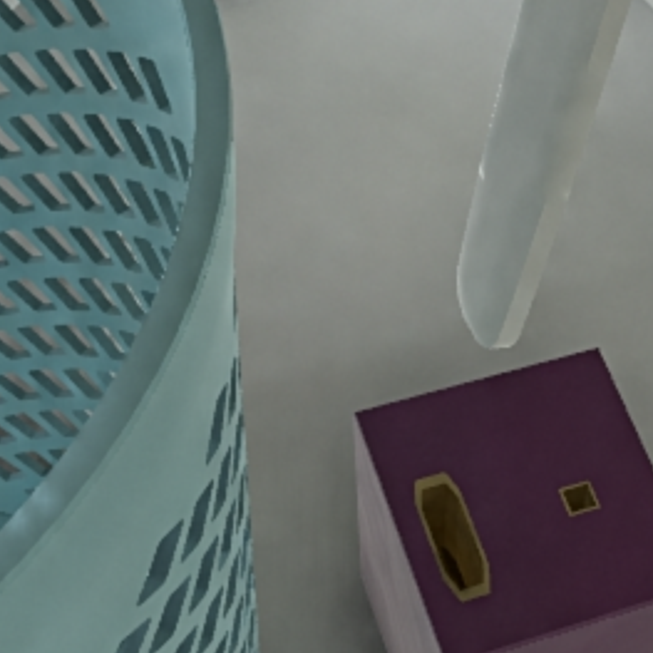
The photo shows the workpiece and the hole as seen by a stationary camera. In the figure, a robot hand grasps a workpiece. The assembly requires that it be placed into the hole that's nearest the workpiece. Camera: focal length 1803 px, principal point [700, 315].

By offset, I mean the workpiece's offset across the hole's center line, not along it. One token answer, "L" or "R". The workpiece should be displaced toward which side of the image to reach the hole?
L
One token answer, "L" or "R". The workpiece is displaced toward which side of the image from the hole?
R
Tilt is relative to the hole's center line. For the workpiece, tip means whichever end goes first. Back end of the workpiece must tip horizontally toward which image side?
Left
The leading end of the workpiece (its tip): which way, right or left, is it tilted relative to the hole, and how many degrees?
Left, 11°
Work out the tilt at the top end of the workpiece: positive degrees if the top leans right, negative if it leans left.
+11°
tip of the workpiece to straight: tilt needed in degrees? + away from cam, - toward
+15°
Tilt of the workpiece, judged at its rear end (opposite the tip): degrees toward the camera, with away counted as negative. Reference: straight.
-15°
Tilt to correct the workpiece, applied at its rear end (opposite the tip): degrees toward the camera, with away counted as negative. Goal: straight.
15°
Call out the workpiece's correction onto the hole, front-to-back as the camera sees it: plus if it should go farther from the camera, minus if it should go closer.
+1.0 mm
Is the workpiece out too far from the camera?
No
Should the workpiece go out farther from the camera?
Yes
